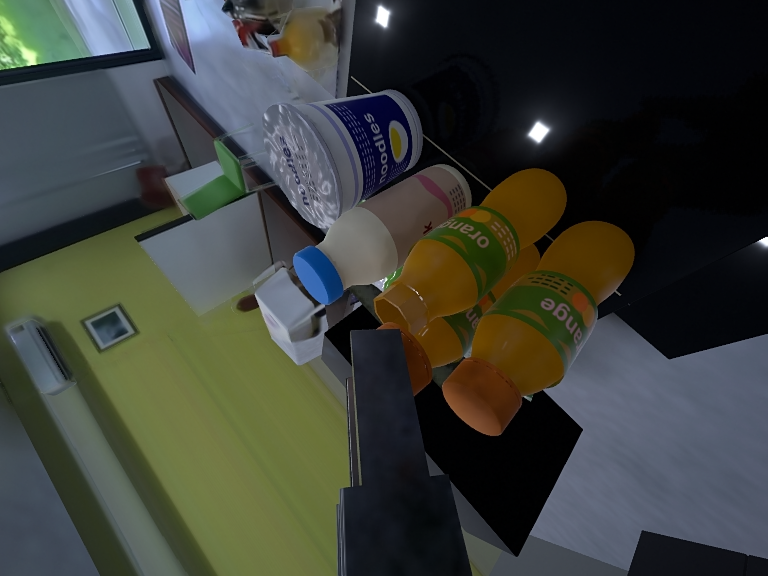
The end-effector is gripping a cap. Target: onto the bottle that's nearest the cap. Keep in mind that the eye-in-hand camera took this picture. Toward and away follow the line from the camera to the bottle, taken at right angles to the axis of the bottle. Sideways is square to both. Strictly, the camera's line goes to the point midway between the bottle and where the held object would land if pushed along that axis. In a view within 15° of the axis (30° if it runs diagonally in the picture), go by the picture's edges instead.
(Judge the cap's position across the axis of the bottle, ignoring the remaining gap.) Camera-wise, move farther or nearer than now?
Farther
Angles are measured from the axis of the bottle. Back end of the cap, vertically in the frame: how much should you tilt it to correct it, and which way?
6°, down
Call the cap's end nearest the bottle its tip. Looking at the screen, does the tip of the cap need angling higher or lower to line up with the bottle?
Higher
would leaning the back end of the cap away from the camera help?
yes
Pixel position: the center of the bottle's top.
(391, 318)
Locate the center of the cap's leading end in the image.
(405, 353)
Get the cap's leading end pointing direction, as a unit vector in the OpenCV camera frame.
[0.74, -0.43, 0.51]
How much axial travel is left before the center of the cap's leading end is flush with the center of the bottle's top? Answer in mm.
10.7 mm
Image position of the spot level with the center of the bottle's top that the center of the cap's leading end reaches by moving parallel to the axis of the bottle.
(420, 338)
